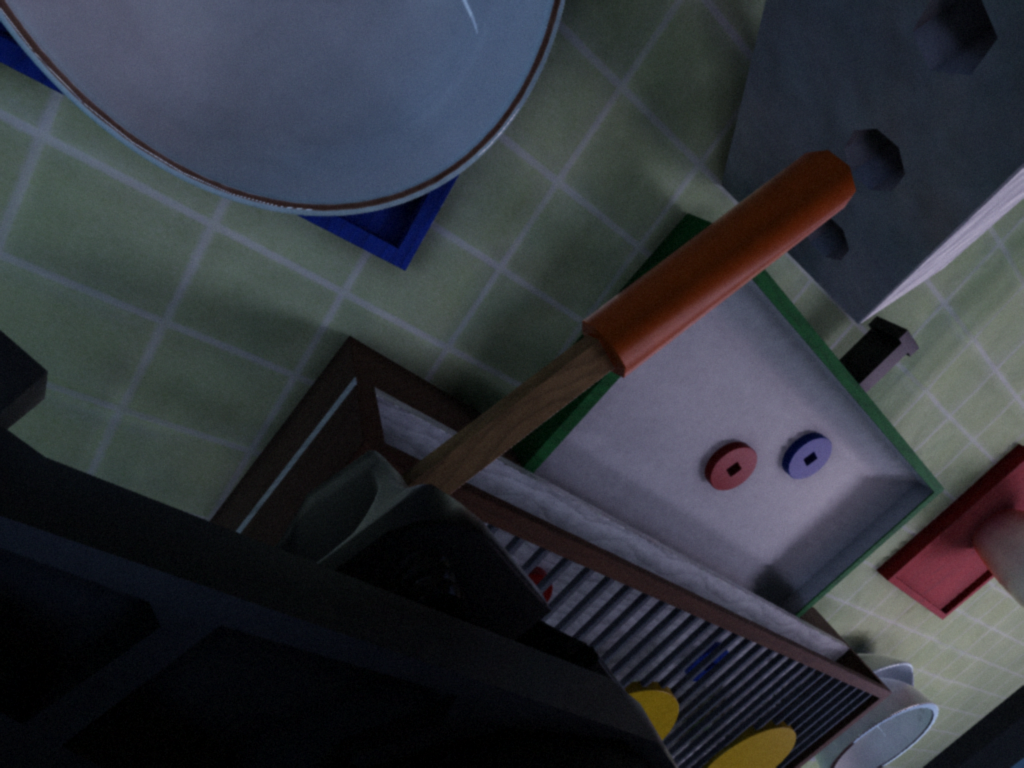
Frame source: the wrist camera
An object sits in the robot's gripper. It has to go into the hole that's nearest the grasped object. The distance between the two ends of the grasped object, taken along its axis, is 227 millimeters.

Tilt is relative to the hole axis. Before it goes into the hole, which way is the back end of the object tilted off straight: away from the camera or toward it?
The back end is tilted 8° toward the camera.
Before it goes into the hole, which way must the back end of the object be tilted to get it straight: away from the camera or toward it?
The back end must be tilted 8° away from the camera.
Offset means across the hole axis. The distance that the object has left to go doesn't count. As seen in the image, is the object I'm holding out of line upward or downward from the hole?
upward
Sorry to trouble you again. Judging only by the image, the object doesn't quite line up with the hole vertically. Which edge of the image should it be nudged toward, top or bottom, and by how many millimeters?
Bottom, 3 mm
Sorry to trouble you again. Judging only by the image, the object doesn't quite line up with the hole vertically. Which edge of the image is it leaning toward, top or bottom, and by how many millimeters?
Top, 3 mm
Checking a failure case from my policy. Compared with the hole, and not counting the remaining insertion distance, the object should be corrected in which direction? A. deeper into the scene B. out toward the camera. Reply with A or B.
A
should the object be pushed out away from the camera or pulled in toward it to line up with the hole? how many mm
pushed out away from the camera, 11 mm
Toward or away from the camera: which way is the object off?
Toward the camera
